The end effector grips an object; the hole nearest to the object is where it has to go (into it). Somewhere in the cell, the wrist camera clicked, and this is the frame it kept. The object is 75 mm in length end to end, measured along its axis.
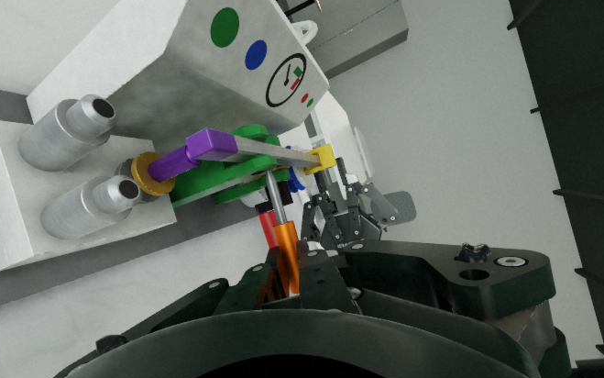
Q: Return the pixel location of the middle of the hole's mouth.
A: (258, 172)
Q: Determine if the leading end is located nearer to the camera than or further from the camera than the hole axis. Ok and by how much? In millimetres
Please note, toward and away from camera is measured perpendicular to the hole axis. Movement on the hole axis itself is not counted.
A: Unclear from this view: somewhere between 6.0 mm nearer and 11.0 mm further. I'd look again from closer, or from another side.
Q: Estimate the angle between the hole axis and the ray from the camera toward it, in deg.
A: 81°
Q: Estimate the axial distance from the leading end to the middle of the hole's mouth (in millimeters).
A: 1.2 mm
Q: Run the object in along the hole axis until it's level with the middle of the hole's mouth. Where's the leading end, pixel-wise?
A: (267, 169)
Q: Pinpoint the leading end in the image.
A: (268, 171)
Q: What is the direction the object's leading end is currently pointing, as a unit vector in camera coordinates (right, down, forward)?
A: [-0.27, -0.96, -0.01]
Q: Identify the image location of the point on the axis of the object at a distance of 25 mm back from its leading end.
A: (279, 210)
